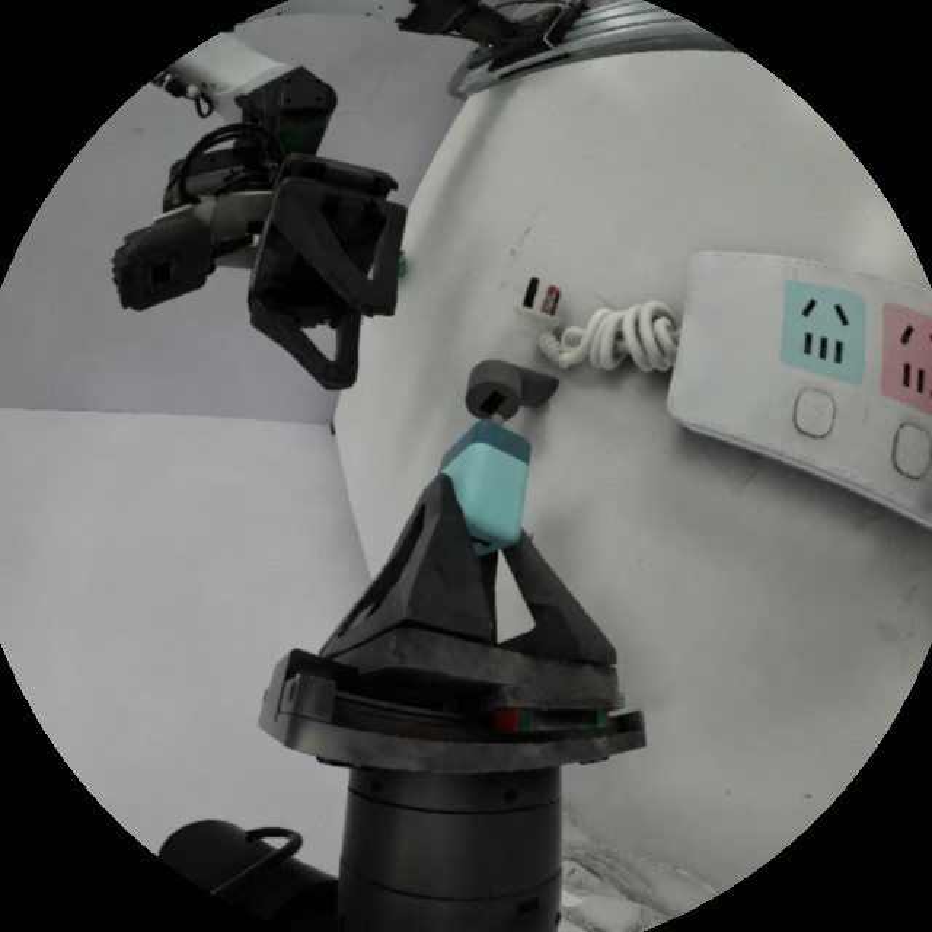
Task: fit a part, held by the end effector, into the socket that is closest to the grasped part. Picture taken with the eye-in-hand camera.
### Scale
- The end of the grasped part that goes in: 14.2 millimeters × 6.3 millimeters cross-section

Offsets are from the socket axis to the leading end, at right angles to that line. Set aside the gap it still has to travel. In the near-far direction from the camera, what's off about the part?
It's too near the camera.
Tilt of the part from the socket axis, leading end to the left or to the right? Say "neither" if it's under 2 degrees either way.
Right
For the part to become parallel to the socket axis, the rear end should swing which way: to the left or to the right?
Right
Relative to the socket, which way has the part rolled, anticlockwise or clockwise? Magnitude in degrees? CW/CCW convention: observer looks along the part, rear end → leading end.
Anticlockwise, 2 degrees
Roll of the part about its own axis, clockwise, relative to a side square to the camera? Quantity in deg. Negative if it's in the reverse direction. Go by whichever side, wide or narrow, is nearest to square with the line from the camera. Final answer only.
24
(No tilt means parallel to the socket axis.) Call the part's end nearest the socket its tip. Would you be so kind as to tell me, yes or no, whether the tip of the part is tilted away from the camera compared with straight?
No
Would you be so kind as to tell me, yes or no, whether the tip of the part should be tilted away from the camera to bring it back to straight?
Yes
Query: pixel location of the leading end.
[491, 422]
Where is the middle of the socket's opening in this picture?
[492, 403]
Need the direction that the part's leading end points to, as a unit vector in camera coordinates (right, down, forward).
[0.20, -0.83, 0.52]
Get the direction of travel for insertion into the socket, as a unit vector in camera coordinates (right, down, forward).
[0.12, -0.78, 0.62]
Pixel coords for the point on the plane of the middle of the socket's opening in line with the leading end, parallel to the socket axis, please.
[494, 389]
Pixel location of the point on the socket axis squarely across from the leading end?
[489, 436]
